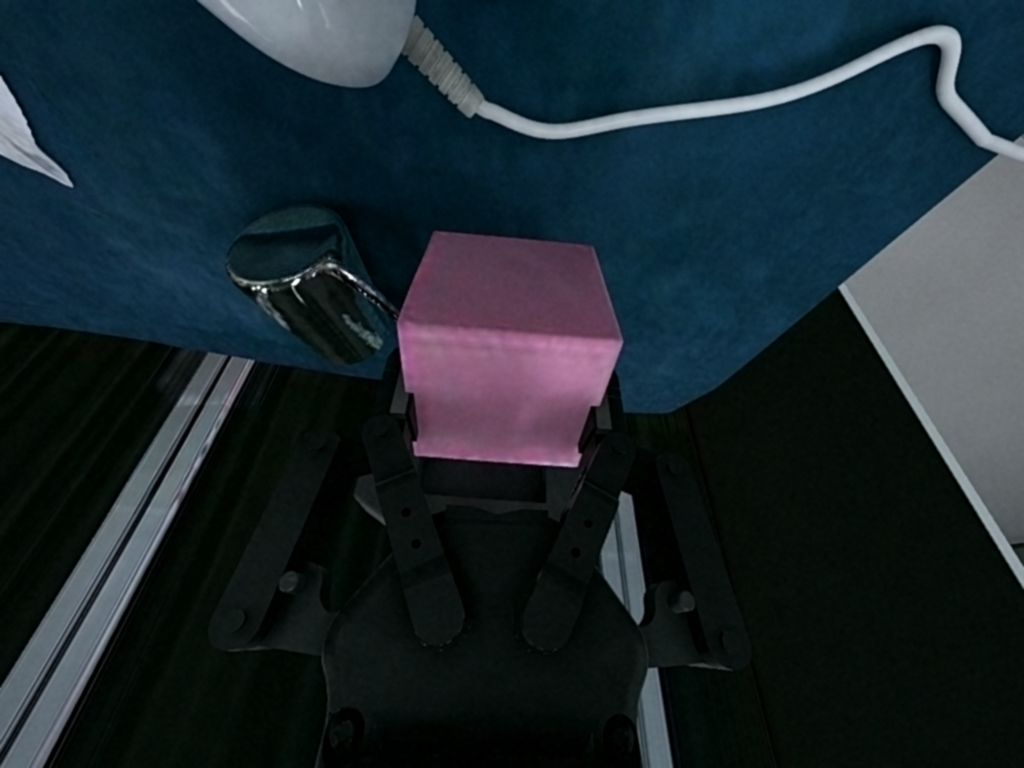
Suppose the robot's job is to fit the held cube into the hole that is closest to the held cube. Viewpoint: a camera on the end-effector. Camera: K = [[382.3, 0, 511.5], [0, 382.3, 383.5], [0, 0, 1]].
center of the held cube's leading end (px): x=499, y=403
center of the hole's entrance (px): x=485, y=438
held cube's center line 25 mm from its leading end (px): x=504, y=365
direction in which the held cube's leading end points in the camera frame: [-0.10, 0.72, 0.69]
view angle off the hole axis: 25 degrees
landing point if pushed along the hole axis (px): x=495, y=439

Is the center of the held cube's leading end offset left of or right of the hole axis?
right

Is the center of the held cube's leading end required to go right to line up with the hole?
no

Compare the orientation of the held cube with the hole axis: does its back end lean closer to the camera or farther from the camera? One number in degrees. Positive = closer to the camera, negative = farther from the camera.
-13

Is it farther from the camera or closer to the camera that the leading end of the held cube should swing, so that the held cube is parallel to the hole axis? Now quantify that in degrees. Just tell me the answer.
13 degrees farther

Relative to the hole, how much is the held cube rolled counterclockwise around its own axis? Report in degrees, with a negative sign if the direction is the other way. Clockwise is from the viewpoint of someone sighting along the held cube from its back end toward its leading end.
1

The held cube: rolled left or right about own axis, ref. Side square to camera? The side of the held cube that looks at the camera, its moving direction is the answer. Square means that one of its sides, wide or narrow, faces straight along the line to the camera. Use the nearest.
right
